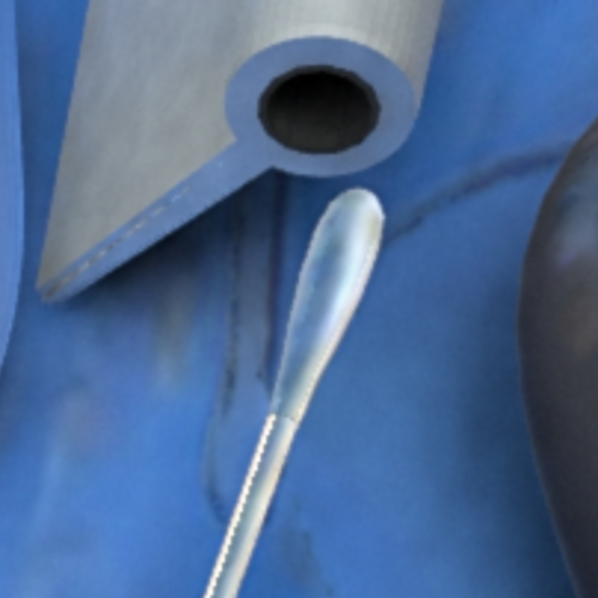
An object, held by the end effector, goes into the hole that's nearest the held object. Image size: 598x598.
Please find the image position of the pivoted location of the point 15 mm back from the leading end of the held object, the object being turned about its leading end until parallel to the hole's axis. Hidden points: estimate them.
[312, 428]
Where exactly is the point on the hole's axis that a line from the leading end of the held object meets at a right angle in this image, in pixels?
[298, 203]
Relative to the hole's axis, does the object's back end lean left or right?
Left
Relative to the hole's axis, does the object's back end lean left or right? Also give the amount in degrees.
7.8 deg left
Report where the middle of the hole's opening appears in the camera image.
[318, 112]
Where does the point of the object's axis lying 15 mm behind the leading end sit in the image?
[282, 422]
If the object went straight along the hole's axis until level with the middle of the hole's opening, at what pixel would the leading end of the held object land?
[382, 103]
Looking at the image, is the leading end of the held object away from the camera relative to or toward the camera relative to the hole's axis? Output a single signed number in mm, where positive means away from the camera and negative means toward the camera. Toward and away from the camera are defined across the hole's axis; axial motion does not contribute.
-1.4
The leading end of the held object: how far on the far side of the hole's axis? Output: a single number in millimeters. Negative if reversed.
-1.4
